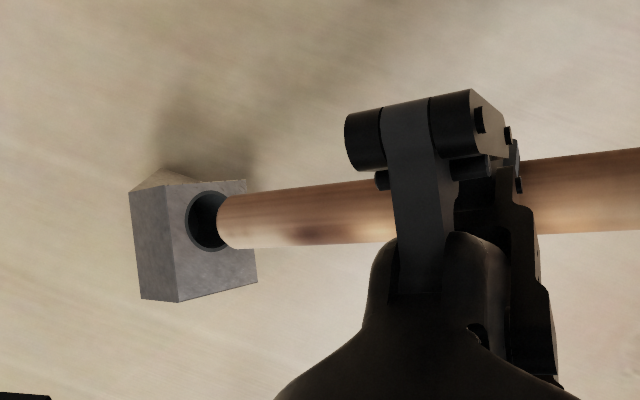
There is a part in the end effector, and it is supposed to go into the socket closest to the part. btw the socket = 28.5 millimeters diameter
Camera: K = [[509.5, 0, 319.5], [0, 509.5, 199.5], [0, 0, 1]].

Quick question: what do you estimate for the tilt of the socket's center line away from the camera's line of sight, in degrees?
33
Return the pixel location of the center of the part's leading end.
[231, 222]
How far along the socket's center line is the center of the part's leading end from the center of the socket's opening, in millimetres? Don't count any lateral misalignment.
17.3 mm
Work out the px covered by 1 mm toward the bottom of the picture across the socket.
1.9
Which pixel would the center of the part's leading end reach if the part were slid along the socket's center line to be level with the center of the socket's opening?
[211, 224]
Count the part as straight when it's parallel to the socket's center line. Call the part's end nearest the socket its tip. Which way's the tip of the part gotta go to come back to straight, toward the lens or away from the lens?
Away
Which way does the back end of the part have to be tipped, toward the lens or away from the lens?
Toward the lens
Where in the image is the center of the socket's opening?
[212, 221]
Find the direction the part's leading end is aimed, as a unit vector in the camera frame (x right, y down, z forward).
[-0.86, 0.09, 0.51]
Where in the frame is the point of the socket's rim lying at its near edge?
[188, 223]
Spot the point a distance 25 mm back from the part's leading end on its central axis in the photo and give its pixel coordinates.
[271, 219]
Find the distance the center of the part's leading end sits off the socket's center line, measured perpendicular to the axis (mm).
1.6
